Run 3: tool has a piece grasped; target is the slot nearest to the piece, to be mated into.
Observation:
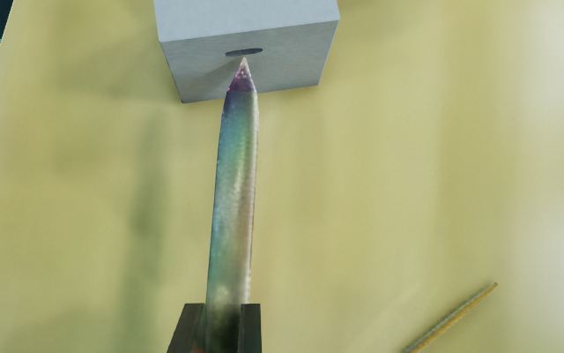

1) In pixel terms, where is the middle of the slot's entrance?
[243, 52]
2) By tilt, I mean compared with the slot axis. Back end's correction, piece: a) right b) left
a
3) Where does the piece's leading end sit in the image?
[244, 57]
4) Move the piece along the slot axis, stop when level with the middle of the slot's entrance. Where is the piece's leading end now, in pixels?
[243, 53]
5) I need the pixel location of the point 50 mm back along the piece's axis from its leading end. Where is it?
[235, 179]
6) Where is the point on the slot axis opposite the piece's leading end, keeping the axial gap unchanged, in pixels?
[244, 56]
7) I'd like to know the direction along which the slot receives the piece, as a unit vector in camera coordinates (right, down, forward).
[-0.17, -0.96, 0.22]
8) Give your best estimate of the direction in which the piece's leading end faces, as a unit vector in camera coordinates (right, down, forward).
[0.05, -0.97, 0.24]
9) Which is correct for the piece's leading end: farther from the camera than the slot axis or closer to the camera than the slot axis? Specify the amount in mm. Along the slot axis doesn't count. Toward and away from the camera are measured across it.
Farther, 1 mm
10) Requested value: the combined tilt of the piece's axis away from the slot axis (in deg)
12.8°
